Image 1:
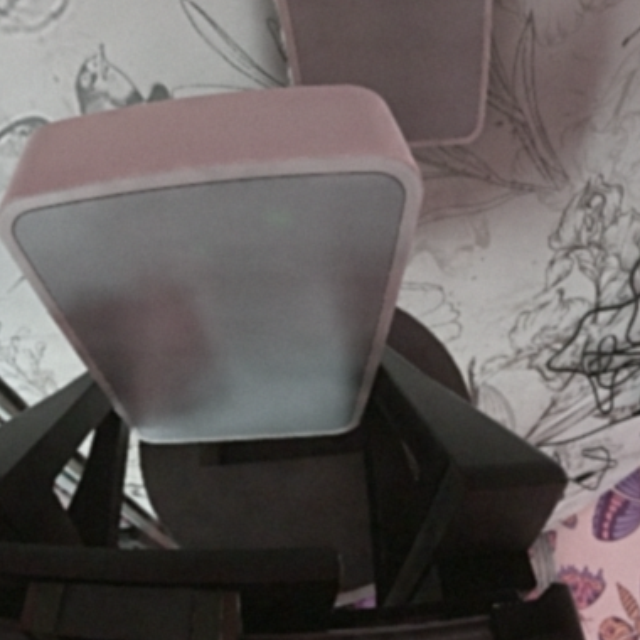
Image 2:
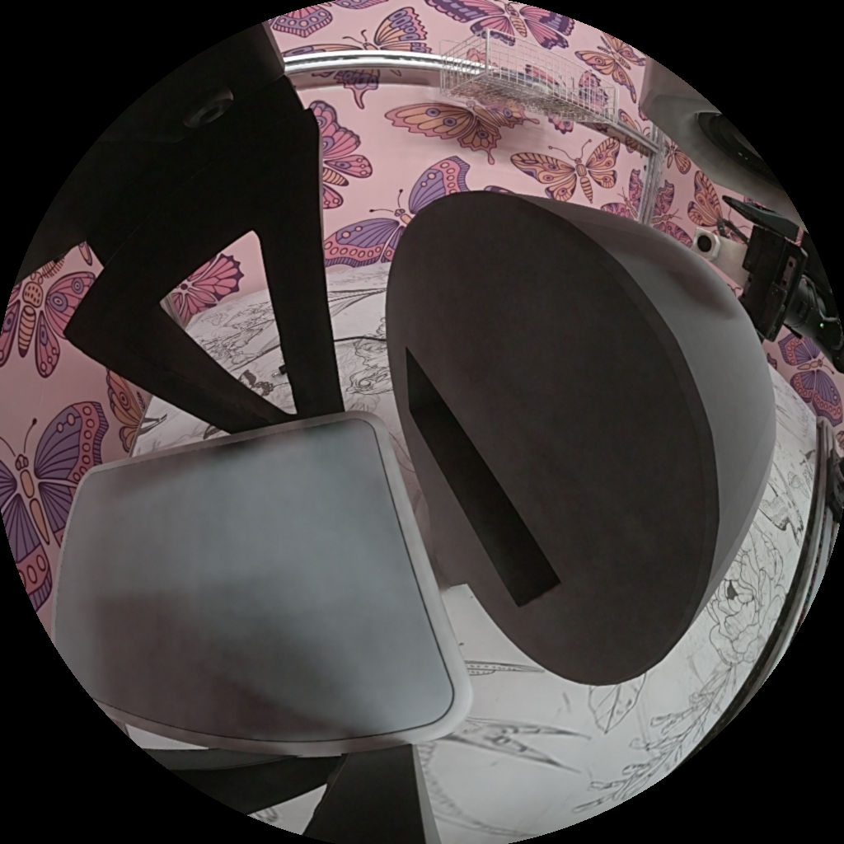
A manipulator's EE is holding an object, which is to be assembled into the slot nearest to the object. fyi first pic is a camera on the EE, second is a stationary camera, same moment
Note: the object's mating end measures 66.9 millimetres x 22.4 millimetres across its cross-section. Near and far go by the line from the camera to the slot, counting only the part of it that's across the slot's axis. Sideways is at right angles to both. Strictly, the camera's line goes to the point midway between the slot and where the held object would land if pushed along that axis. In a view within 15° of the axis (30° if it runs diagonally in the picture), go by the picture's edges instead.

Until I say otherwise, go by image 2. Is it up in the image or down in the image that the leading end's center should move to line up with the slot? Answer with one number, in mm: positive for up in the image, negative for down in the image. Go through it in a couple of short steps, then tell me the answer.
Leading end at (419, 555), slot at (459, 469)
Gap along the axis ≈ 17.6 mm
Pushed straight in, it lands at (495, 522)
Its miss has a component of 62.8 px down in the image
Scale that way ≈ 4.3 px/mm
Offset = 62.8 / 4.3 = 14.6 mm
Final answer: 14.6
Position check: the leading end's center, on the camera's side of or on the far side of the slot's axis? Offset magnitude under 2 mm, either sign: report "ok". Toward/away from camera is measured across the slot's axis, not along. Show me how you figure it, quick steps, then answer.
Image 2: leading end at (419, 555), slot at (459, 469)
Image 1: leading end at (245, 407), slot at (303, 419)
Let g be the gap along the axis, d the offset away from image 2's camera, and s the offset downward in image 2
s ≈ 14.6 mm
In image 2 it looks 13.5 mm out along the axis: 0.95 g + 0.32 d - 0.03 s = 13.5
In image 1 it looks 6.9 mm out along the axis: 0.44 g + 0.8 d + 0.41 s = 6.9
Solving: g = 17.5 mm, d = -8.5 mm
Final answer: Camera's side
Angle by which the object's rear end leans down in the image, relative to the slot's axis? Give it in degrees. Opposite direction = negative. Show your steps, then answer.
Leading end at (419, 555)
50 mm back along its center line: (198, 587)
If it were straight, that would be at (206, 612)
The difference has a component of 26.3 px up in the image
At about 4.52 px/mm, that's 26.3 / 4.52 = 5.8 mm
Its rear end leans asin(5.8 / 50) = 7° that way, so its leading end points down in the image
Final answer: -7
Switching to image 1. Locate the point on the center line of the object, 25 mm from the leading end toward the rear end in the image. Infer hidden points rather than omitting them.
(239, 367)
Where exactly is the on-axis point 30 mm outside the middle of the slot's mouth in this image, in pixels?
(295, 374)
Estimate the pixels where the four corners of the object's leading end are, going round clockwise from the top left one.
(152, 382), (338, 370), (346, 433), (149, 444)
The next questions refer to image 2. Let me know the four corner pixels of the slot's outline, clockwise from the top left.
(405, 345), (564, 587), (518, 609), (409, 411)
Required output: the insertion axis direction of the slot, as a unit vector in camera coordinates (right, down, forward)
[0.92, -0.29, 0.26]
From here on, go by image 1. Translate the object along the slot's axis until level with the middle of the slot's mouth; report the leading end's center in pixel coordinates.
(255, 430)
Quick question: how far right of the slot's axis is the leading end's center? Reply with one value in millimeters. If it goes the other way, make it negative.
-16.8
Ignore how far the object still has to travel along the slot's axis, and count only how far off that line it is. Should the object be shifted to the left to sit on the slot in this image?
No
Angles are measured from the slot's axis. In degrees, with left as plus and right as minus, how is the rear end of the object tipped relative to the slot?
-5°
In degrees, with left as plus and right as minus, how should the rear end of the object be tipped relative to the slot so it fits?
+5°
